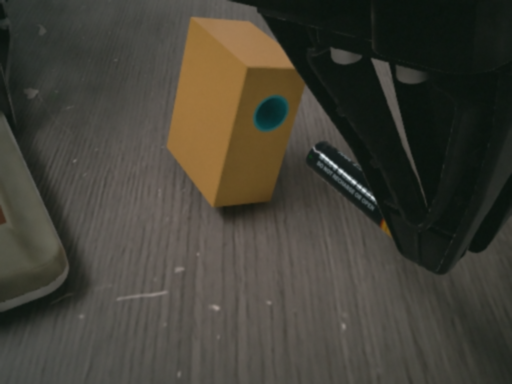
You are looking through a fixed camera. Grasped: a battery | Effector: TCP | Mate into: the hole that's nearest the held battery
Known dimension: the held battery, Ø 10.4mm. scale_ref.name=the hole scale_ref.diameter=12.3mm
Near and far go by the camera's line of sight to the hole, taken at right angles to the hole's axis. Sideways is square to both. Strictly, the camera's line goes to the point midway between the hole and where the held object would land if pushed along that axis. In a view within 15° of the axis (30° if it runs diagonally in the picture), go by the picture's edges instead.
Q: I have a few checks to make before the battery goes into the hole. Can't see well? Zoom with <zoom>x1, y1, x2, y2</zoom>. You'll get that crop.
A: <zoom>210, 80, 380, 250</zoom>
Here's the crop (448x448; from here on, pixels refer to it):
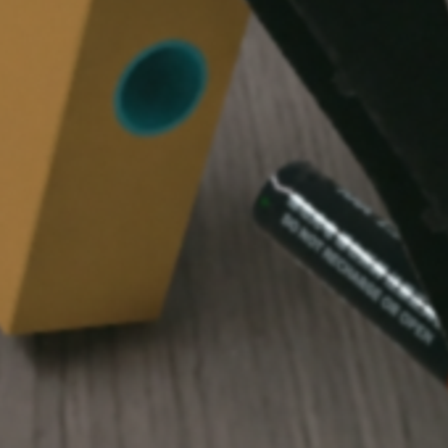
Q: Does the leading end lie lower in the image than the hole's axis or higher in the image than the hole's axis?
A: higher
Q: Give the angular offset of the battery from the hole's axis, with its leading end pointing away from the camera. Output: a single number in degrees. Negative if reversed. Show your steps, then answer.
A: Leading end at [280, 191]
20 mm back along its center line: [397, 288]
If it were straight, that would be at [377, 282]
The difference has a component of 22.0 px away from the camera
At about 5.29 px/mm, that's 22.0 / 5.29 = 4.2 mm
Its rear end leans asin(4.2 / 20) = 12° that way, so its leading end points toward the camera
So: -12
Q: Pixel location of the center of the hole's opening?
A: [161, 88]
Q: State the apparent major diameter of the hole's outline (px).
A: 93
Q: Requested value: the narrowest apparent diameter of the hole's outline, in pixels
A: 68
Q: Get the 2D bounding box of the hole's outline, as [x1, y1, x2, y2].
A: [120, 46, 201, 129]
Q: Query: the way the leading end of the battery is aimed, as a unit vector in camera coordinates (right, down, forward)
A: [-0.62, -0.58, 0.52]
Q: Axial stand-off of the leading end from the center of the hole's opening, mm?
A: 27.5 mm
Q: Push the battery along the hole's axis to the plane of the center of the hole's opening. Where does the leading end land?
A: [166, 86]
